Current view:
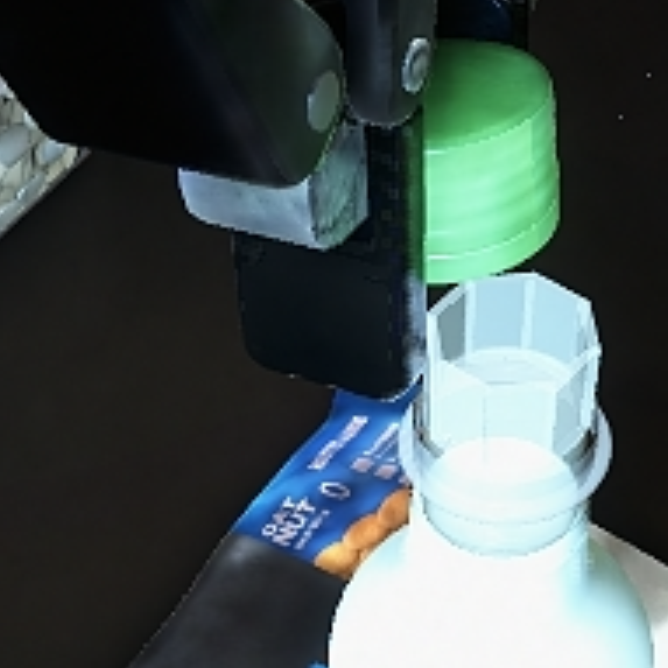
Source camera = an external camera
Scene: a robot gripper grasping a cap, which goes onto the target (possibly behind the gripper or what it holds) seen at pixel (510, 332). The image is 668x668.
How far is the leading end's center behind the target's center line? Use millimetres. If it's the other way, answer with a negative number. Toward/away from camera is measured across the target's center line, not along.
8.5
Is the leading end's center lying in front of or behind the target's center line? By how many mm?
Behind, 8.5 mm
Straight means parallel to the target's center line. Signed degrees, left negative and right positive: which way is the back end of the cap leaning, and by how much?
-5°
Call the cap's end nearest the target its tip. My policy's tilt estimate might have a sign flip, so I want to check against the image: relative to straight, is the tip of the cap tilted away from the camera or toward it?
The tip is tilted toward the camera.
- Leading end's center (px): [444, 222]
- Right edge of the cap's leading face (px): [559, 215]
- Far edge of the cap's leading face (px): [450, 164]
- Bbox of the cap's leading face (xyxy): [334, 164, 558, 285]
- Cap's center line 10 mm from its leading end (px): [439, 146]
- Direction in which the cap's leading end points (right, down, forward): [0.18, 0.74, 0.65]
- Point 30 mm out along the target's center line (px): [524, 126]
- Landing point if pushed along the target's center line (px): [443, 280]
